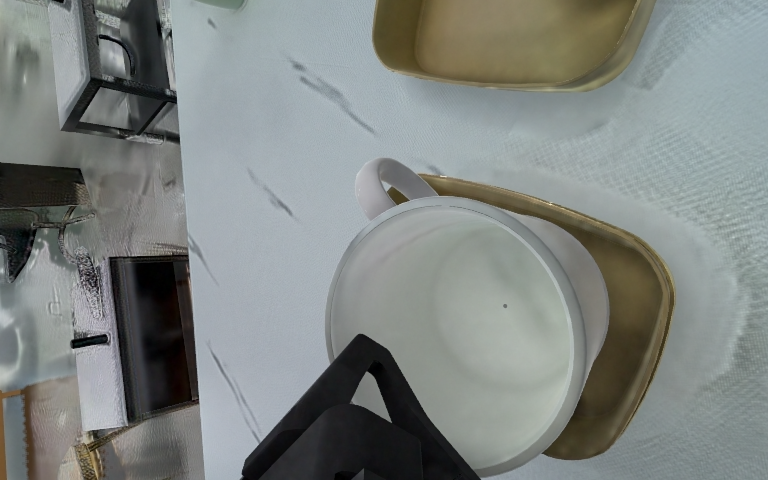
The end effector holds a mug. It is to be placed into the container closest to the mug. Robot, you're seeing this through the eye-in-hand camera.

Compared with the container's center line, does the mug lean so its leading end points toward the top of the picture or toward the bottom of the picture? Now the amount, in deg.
Up, 2 deg
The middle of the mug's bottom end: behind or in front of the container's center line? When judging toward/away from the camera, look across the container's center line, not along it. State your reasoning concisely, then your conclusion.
Leading end at [509, 304], container at [476, 299]
Gap along the axis ≈ 14.6 mm
Pushed straight in, it lands at [523, 301]
Its miss has a component of 45.3 px toward the viewer
Scale that way ≈ 1.73 px/mm
Offset = 45.3 / 1.73 = 26.2 mm
=> In front
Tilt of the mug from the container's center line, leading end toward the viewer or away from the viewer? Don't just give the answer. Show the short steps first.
Leading end at [509, 304]
50 mm back along its center line: [476, 318]
If it were straight, that would be at [451, 317]
The difference has a component of 22.1 px toward the viewer
At about 2.18 px/mm, that's 22.1 / 2.18 = 10.1 mm
Its rear end leans asin(10.1 / 50) = 12° that way, so its leading end points away from the viewer
=> Away
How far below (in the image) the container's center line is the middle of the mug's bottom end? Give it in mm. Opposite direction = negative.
5.7
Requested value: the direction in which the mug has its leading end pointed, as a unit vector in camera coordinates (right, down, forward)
[0.49, 0.01, 0.87]
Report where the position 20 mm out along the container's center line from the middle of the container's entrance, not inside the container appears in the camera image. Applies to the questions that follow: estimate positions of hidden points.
[455, 303]
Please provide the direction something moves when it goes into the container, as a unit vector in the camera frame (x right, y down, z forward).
[0.66, 0.00, 0.75]
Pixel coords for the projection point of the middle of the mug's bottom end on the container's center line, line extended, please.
[461, 302]
